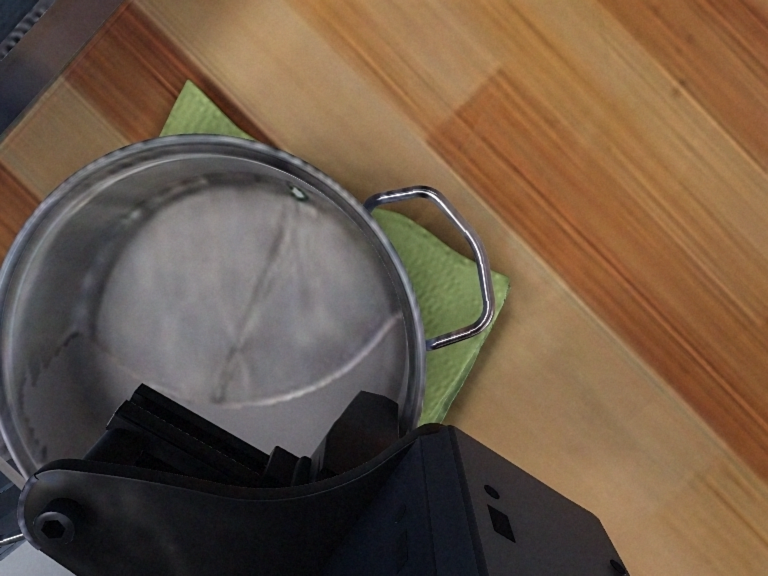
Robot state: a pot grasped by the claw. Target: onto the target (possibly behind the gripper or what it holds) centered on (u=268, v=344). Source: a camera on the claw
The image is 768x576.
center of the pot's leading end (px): [241, 341]
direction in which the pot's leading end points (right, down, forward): [0.08, -0.07, 0.99]
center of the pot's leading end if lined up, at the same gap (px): [257, 353]
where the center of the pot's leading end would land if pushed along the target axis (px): [253, 333]

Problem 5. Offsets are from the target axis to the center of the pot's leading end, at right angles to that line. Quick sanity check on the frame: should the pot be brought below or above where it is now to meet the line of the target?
Below

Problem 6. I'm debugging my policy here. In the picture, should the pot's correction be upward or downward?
Downward

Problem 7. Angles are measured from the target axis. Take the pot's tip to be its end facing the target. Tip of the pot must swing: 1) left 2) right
1
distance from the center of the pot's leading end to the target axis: 5.3 mm
